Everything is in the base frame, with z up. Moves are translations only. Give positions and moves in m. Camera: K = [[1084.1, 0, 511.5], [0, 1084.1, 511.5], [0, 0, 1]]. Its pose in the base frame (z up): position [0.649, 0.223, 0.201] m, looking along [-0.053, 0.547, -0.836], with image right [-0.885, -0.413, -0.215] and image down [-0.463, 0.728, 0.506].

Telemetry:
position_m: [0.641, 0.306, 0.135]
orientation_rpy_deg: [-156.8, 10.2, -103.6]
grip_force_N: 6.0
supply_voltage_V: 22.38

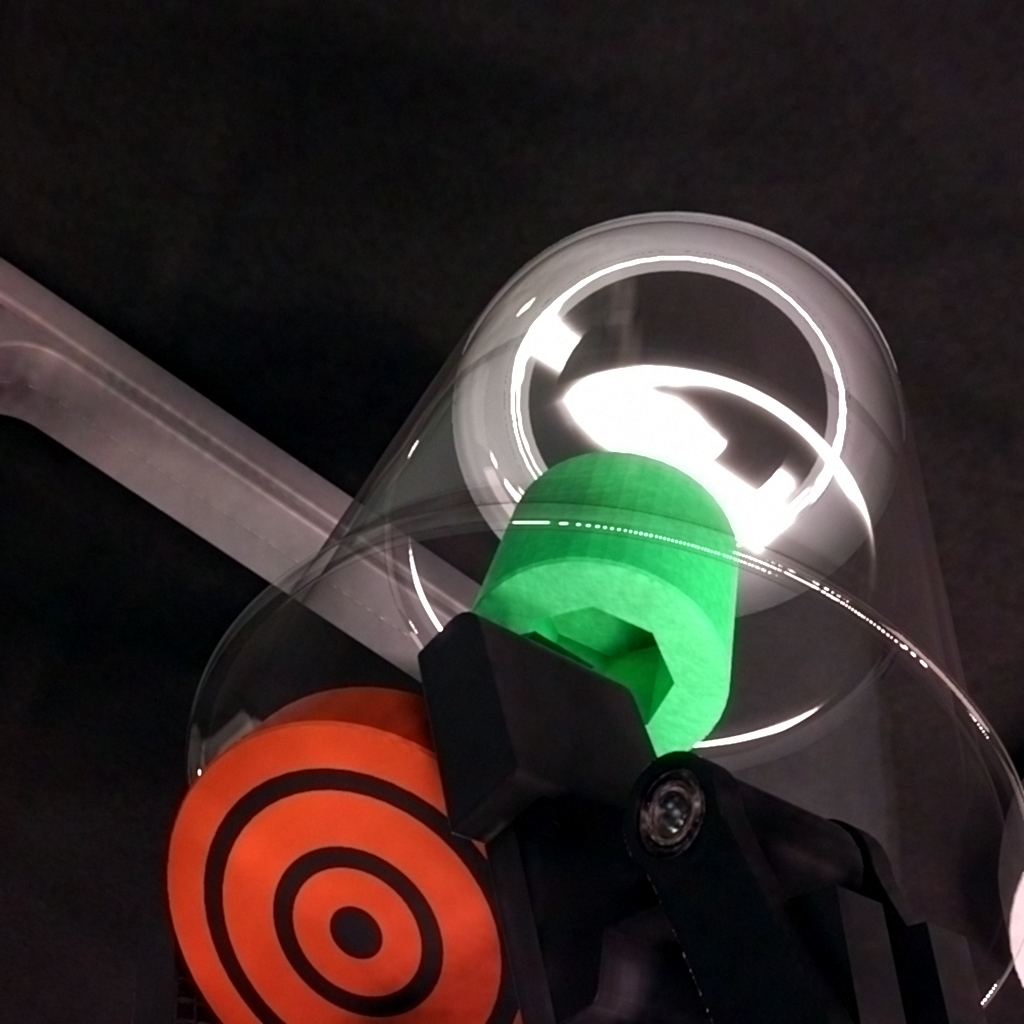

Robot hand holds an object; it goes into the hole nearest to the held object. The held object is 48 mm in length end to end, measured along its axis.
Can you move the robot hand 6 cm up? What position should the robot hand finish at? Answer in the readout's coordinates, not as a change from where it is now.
[0.641, 0.306, 0.195]
